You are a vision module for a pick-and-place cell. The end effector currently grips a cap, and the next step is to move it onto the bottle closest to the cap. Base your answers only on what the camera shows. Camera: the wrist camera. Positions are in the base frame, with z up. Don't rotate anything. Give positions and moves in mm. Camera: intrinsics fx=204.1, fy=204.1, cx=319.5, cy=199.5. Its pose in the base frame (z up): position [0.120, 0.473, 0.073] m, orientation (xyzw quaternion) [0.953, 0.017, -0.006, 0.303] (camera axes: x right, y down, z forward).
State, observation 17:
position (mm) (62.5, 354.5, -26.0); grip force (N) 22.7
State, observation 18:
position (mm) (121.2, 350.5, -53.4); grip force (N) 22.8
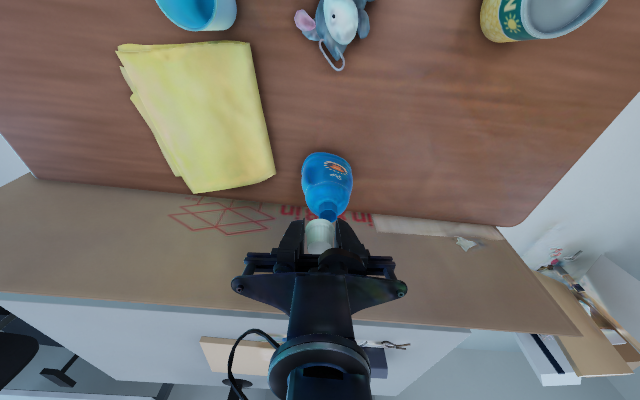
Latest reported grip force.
22.8 N
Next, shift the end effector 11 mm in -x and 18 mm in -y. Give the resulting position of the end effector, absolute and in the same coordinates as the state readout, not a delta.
(110.2, 332.5, -53.4)
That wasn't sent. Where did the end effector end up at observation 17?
(62.5, 354.5, -26.0)
